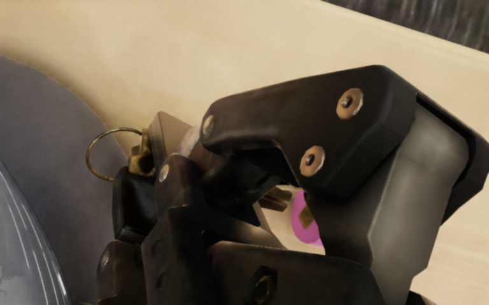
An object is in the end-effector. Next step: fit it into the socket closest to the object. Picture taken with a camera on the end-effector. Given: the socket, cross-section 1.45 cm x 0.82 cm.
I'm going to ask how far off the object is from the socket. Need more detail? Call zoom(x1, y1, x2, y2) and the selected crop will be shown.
zoom(240, 150, 340, 250)
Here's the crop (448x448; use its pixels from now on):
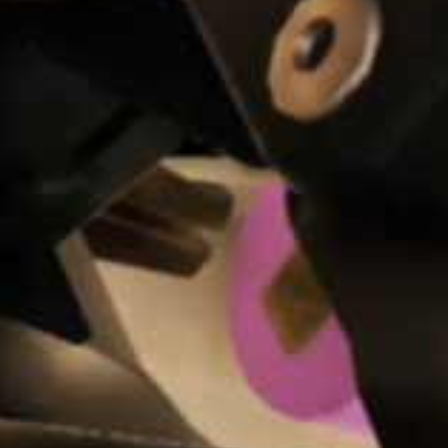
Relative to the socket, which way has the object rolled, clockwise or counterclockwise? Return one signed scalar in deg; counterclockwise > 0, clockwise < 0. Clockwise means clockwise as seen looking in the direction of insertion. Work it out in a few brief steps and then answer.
Across its leading end, its midline runs from (184, 263) to (239, 187)
Matched to the socket, that would run from (185, 264) to (239, 186)
So it's rolled about 2° clockwise
Final answer: -2
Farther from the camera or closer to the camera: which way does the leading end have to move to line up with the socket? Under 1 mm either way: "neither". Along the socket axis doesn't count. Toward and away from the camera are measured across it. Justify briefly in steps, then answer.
Leading end at (211, 226), socket at (326, 261)
Gap along the axis ≈ 8.9 mm
Pushed straight in, it lands at (288, 251)
Its miss has a component of 39.4 px farther from the camera
Scale that way ≈ 6.77 px/mm
Offset = 39.4 / 6.77 = 5.8 mm
Final answer: closer
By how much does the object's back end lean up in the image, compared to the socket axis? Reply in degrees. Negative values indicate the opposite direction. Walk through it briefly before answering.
Leading end at (211, 226)
10 mm back along its center line: (121, 196)
If it were straight, that would be at (121, 196)
The difference has a component of 0.2 px up in the image
At about 11.48 px/mm, that's 0.2 / 11.48 = 0.0 mm
Its back end leans asin(0.0 / 10) = 0° that way
Final answer: 0
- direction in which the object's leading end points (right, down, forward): [0.83, 0.31, 0.46]
